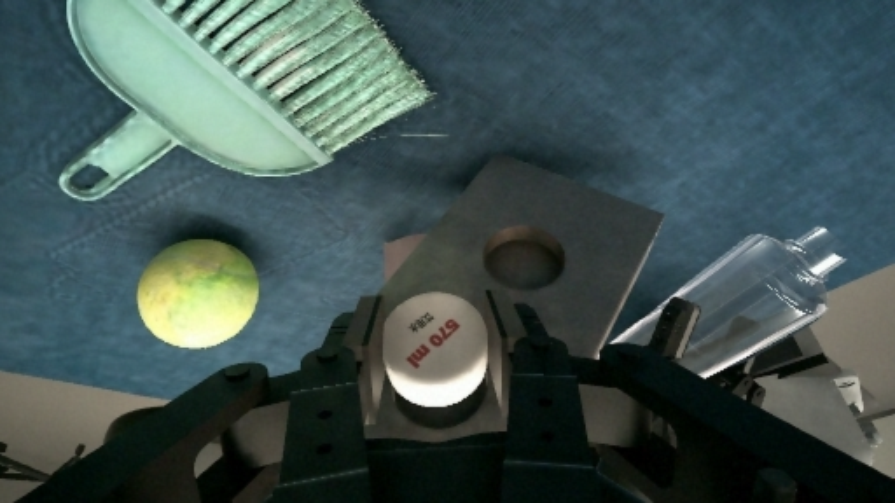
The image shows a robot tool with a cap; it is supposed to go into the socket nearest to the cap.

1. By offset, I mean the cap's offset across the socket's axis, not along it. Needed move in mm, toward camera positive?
-6.0 mm
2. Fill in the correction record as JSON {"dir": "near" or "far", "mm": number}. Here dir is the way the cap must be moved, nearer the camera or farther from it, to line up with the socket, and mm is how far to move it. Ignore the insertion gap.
{"dir": "far", "mm": 6.0}
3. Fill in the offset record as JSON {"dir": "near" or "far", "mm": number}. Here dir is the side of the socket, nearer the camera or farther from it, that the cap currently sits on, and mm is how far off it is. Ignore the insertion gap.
{"dir": "near", "mm": 6.0}
